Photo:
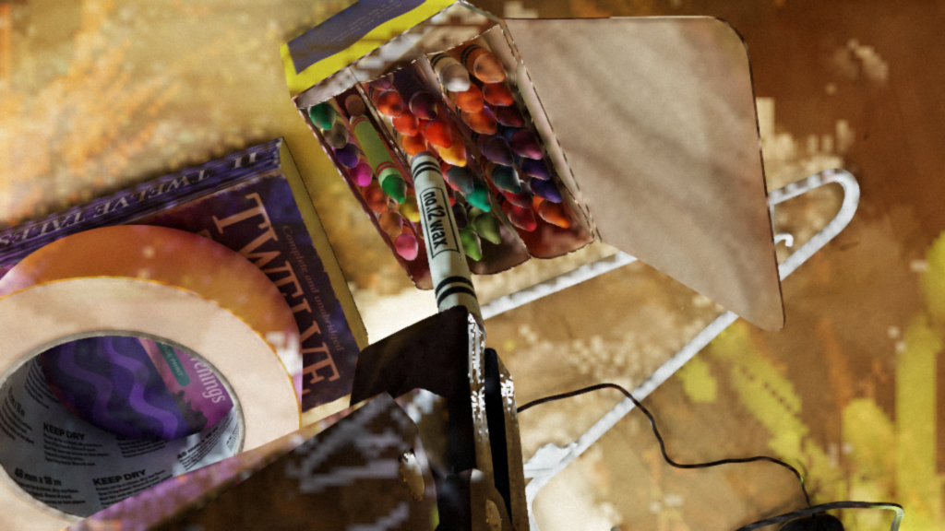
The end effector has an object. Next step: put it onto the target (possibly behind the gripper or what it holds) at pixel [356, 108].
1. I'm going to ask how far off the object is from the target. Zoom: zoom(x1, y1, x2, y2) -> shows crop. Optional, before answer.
zoom(240, 10, 500, 270)
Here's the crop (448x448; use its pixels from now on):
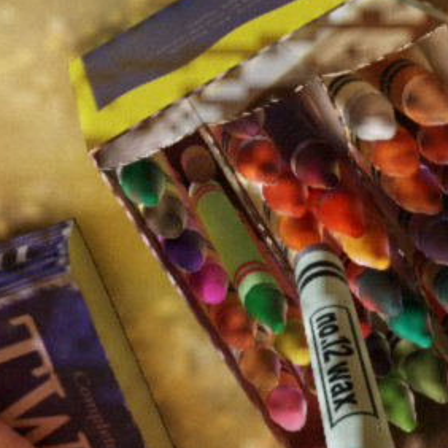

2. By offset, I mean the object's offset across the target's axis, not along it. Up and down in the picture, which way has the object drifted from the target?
Up

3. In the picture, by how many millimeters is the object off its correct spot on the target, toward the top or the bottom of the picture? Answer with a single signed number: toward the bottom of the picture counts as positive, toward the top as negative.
-9.1 mm

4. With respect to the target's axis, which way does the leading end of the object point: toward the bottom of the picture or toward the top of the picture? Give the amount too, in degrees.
Up, 3.3°

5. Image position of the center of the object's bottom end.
(317,263)

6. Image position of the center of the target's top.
(200,169)

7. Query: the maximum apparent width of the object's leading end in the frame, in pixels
47 px

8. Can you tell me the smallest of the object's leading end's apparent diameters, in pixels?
43 px

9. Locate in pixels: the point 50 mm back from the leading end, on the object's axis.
(353,416)

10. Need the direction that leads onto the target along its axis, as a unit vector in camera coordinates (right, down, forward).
[-0.29, -0.45, 0.85]

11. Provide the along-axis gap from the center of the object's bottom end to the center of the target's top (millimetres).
97.0 mm

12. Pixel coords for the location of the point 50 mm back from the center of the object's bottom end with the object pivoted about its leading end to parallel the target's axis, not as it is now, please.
(406,391)

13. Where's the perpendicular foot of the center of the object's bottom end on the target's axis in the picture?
(285,319)

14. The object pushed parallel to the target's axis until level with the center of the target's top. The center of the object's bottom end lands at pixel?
(222,128)
